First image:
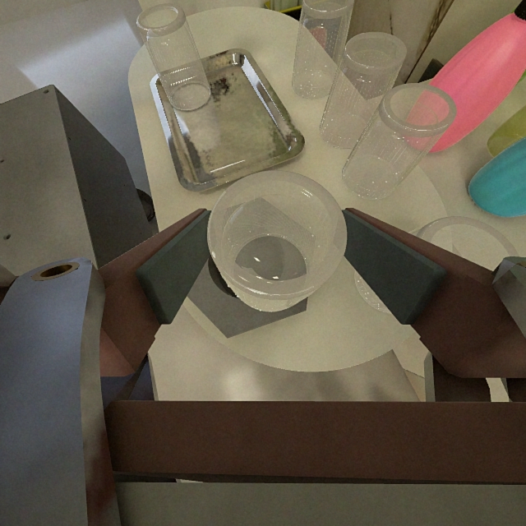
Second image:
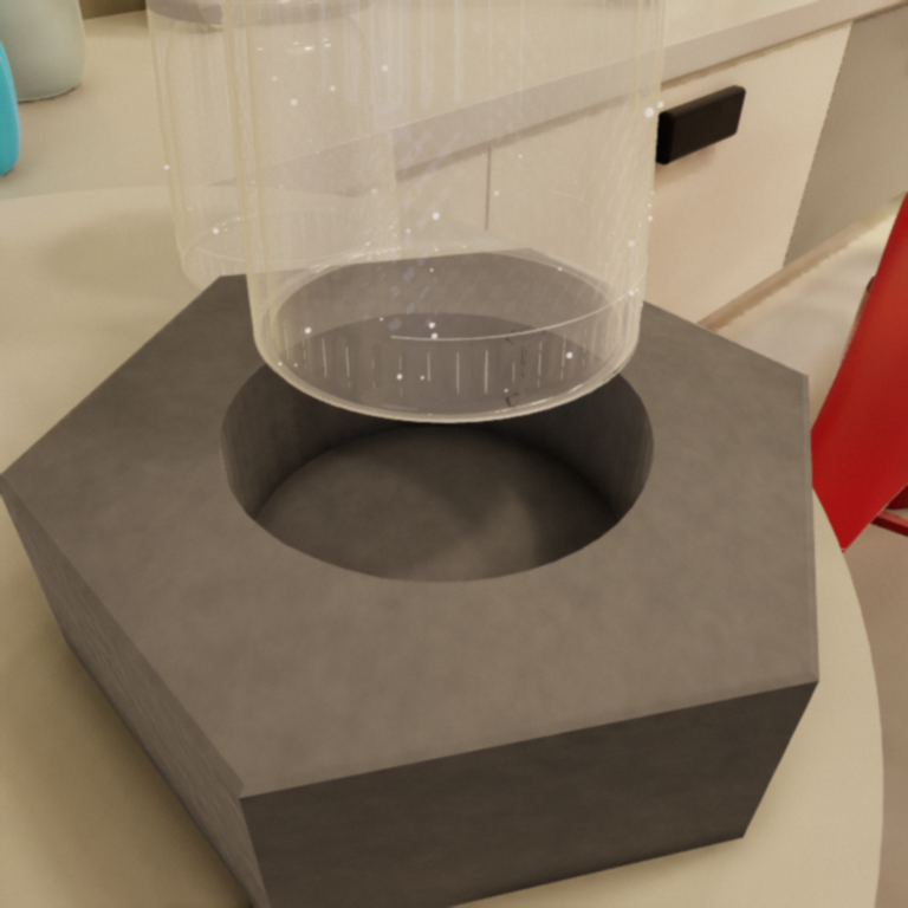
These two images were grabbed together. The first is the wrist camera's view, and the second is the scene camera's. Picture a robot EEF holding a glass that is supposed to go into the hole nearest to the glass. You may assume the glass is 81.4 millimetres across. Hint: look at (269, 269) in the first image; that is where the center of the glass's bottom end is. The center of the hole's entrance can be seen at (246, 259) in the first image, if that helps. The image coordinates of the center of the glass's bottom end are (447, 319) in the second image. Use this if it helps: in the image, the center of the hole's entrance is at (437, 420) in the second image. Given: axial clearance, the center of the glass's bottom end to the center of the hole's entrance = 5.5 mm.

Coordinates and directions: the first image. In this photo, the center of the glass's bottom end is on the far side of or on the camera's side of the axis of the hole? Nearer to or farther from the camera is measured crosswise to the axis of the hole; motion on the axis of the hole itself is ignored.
camera's side

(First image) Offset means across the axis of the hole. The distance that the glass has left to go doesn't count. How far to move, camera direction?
20.6 mm away from the camera.

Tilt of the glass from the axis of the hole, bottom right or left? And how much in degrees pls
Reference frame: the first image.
3 degrees left

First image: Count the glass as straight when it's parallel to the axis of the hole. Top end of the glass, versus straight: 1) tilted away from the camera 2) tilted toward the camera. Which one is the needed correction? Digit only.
1

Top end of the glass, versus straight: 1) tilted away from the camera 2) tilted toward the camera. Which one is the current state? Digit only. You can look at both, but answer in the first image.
2
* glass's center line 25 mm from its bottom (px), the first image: (270, 263)
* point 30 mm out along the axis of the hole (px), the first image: (240, 249)
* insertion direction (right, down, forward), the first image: [0.06, 0.28, 0.96]
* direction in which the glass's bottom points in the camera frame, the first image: [0.00, 0.27, 0.96]
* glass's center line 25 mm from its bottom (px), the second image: (447, 205)
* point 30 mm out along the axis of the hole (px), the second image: (438, 280)
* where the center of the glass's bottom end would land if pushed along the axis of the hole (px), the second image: (447, 341)
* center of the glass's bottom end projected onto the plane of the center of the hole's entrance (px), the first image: (269, 271)

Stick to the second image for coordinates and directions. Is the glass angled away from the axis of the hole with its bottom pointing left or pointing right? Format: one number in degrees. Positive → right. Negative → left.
1
